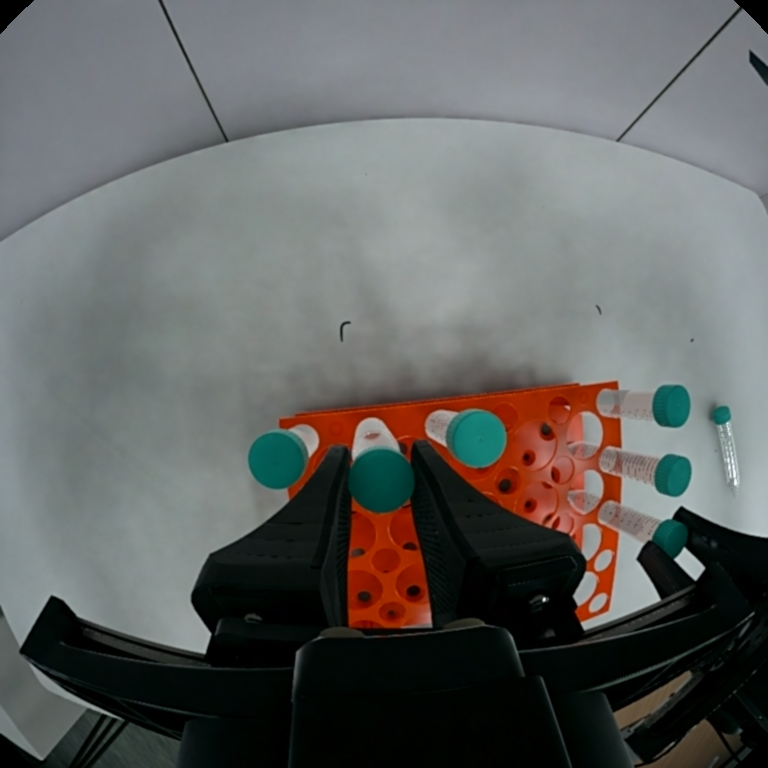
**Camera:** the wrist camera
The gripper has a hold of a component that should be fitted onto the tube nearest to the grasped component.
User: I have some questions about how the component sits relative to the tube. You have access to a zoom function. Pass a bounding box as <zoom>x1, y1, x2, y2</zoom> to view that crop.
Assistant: <zoom>320, 410, 460, 550</zoom>
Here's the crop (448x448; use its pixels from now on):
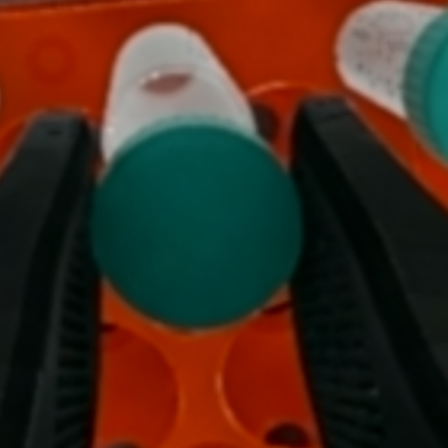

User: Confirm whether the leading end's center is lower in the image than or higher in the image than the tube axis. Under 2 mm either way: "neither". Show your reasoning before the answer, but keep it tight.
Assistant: Leading end at (194, 213), tube at (179, 138)
Gap along the axis ≈ 4.6 mm
Pushed straight on, it lands at (192, 203)
Its miss has a component of 65.5 px toward the bottom of the picture
Scale that way ≈ 8.89 px/mm
Offset = 65.5 / 8.89 = 7.4 mm
Final answer: Lower

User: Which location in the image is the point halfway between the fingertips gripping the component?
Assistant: (191, 169)

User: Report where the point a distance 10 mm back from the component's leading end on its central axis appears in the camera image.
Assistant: (197, 229)

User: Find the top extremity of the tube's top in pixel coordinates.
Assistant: (179, 62)

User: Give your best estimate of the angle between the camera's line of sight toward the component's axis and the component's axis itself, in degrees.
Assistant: 9°

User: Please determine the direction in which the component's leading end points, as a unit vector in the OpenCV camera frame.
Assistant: [-0.04, 0.10, 0.99]

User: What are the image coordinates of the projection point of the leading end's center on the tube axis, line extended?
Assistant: (180, 145)

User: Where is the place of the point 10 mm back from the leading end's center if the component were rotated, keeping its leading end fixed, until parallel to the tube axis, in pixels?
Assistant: (199, 236)
